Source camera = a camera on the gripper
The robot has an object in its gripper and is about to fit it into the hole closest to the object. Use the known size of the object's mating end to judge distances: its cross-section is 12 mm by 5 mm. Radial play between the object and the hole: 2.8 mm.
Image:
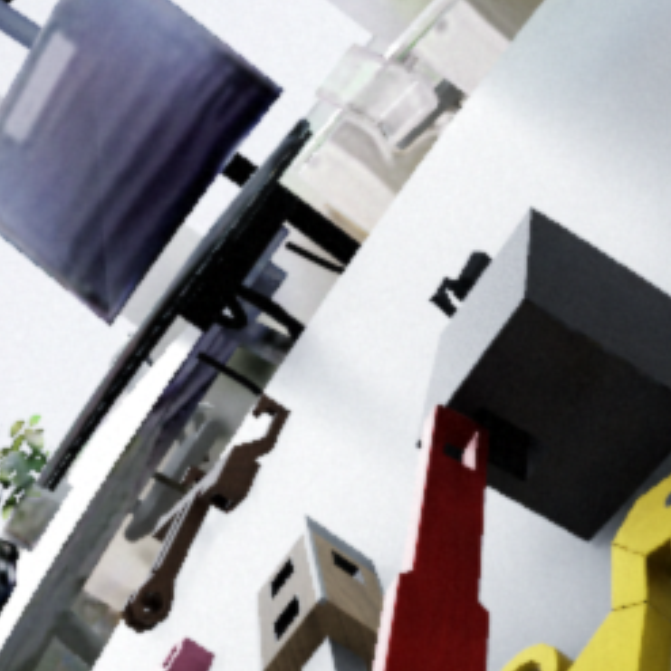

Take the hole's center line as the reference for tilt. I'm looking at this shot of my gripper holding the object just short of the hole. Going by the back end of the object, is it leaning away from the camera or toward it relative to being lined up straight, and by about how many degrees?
Toward the camera, 1.7°
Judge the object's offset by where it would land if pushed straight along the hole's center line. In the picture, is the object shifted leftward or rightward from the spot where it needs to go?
It's shifted leftward.
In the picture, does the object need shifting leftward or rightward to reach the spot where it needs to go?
It needs shifting rightward.
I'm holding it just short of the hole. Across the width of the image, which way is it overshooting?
To the left.
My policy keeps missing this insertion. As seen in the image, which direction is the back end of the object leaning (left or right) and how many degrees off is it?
Right, 1.7 degrees
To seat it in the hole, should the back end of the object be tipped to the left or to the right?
left
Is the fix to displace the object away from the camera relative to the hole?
Yes
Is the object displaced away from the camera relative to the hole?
No
